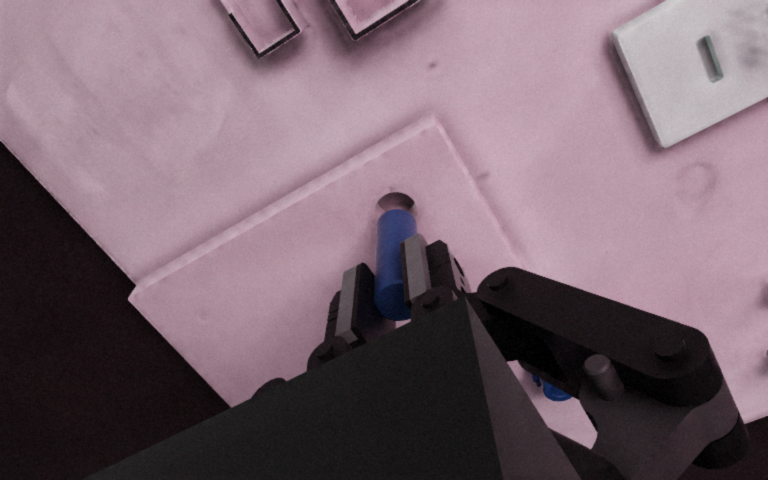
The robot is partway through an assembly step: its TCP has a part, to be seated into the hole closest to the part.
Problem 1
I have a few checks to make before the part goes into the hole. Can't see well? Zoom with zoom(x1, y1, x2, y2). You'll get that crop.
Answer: zoom(330, 160, 480, 310)
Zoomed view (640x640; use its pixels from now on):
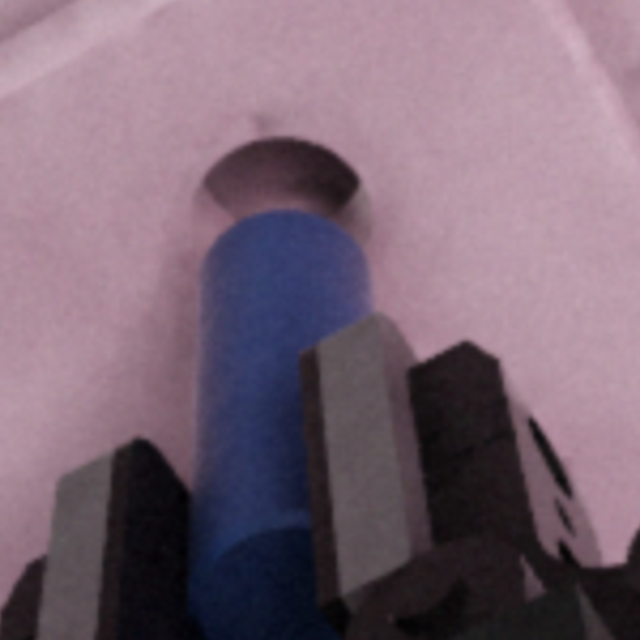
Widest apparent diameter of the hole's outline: 178 px
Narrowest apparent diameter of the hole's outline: 160 px
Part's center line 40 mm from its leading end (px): [292, 538]
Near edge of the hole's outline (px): [282, 139]

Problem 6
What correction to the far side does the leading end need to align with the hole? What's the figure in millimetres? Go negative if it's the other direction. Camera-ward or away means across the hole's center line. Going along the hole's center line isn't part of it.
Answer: -1.8

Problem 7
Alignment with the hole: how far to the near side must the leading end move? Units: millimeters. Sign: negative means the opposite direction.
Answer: 1.8
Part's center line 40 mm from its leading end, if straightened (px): [280, 532]

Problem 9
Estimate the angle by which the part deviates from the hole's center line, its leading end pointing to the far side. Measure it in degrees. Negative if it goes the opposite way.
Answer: -0.8

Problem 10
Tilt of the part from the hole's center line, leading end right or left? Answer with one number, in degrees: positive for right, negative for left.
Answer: -1.3
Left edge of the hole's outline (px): [191, 219]
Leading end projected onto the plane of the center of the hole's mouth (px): [285, 239]
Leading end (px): [284, 284]
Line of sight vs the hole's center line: 26.1 deg
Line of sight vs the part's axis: 28.3 deg
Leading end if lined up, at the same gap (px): [280, 265]
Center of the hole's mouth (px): [281, 221]
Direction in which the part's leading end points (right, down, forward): [0.00, -0.49, 0.87]

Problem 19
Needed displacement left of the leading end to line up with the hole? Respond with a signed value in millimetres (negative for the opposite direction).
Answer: 0.4
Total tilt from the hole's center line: 1.5 deg
